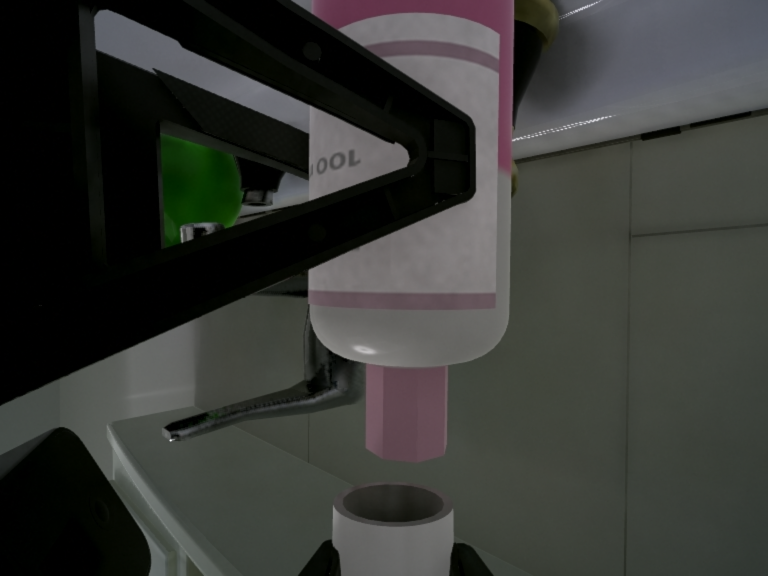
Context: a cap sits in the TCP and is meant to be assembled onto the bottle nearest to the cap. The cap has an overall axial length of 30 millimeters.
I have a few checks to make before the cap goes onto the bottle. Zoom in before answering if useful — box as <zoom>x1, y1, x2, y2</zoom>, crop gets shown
<zoom>240, 356, 460, 576</zoom>
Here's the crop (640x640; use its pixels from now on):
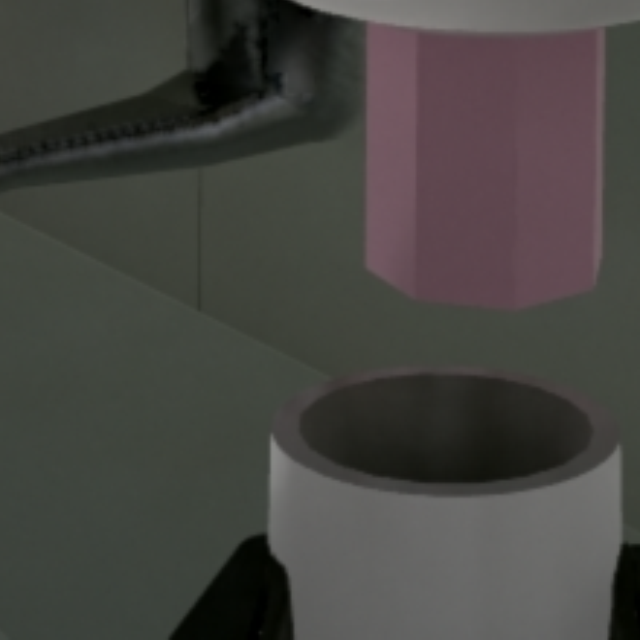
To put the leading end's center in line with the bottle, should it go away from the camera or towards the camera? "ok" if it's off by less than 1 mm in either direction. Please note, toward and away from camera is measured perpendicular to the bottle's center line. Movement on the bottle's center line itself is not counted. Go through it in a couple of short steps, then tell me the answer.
Leading end at x=445, y=422, bottle at x=486, y=261
Gap along the axis ≈ 6.7 mm
Pushed straight on, it lands at x=446, y=325
Its miss has a component of 64.3 px towards the camera
Scale that way ≈ 5.45 px/mm
Offset = 64.3 / 5.45 = 11.8 mm
Final answer: Away
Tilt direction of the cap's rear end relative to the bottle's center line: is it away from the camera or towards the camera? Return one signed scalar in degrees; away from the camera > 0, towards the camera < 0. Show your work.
Leading end at x=445, y=422
10 mm back along its center line: x=444, y=578
If it were straight, that would be at x=444, y=568
The difference has a component of 11.2 px towards the camera
At about 9.07 px/mm, that's 11.2 / 9.07 = 1.2 mm
Its rear end leans asin(1.2 / 10) = 7° that way, so its leading end points away from the camera
Final answer: -7
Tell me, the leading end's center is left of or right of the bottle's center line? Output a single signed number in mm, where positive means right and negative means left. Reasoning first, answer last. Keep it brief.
Leading end at x=445, y=422, bottle at x=486, y=261
Gap along the axis ≈ 6.7 mm
Pushed straight on, it lands at x=446, y=325
Its miss has a component of 39.5 px left
Scale that way ≈ 13.8 px/mm
Offset = 39.5 / 13.8 = 2.9 mm
Final answer: -2.9
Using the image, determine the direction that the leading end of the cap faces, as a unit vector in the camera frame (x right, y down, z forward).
[0.01, -0.99, 0.11]
